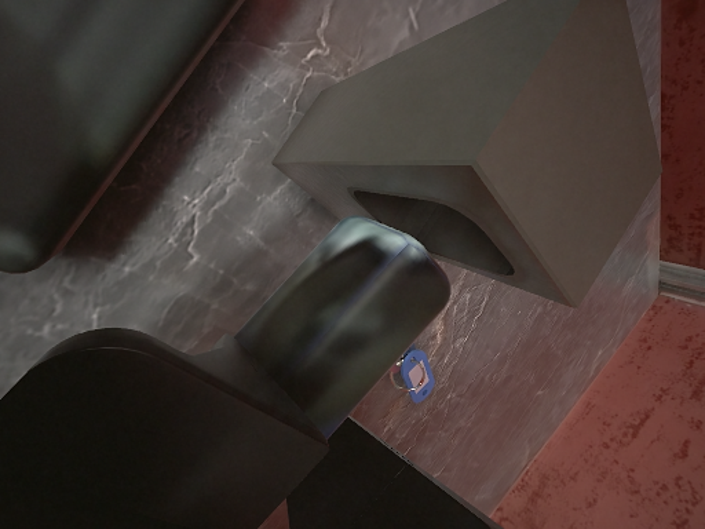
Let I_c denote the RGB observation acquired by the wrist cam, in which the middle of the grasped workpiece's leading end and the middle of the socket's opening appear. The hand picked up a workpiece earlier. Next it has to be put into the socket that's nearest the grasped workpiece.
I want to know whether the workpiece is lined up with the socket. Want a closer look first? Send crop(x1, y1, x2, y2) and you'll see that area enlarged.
crop(190, 40, 560, 410)
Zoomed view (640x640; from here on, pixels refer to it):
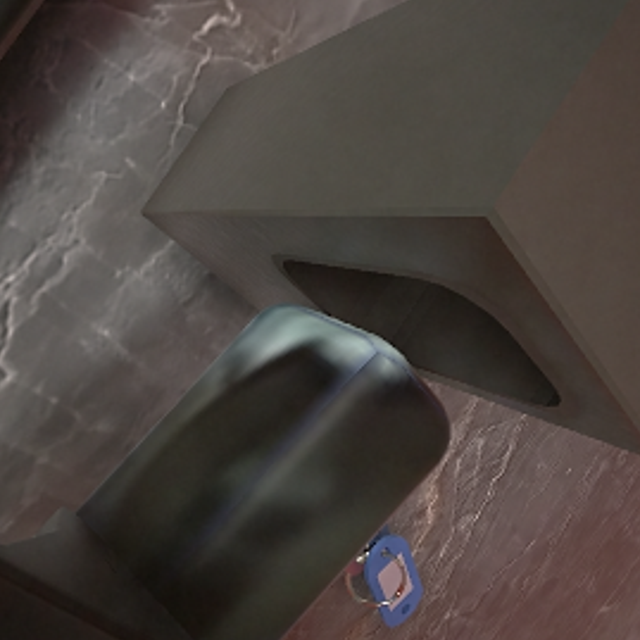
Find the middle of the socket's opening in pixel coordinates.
[403, 327]
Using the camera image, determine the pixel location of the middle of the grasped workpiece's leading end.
[367, 349]
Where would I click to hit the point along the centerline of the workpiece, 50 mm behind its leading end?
[179, 556]
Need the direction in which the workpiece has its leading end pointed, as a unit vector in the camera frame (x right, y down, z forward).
[0.67, -0.74, 0.03]
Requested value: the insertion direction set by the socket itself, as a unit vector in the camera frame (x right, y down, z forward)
[0.56, -0.83, 0.05]
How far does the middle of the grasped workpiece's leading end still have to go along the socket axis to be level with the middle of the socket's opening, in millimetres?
4.6 mm
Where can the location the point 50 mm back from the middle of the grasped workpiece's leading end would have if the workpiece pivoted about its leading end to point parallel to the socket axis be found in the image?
[211, 584]
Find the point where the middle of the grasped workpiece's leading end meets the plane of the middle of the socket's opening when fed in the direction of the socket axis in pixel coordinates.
[380, 329]
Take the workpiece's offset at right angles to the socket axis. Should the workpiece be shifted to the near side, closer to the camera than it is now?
Yes
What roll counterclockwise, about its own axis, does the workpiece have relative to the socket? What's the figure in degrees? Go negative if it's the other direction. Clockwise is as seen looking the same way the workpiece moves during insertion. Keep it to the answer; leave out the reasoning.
4
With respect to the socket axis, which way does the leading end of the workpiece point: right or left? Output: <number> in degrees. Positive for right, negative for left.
9
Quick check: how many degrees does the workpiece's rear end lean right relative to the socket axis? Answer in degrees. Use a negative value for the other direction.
-9
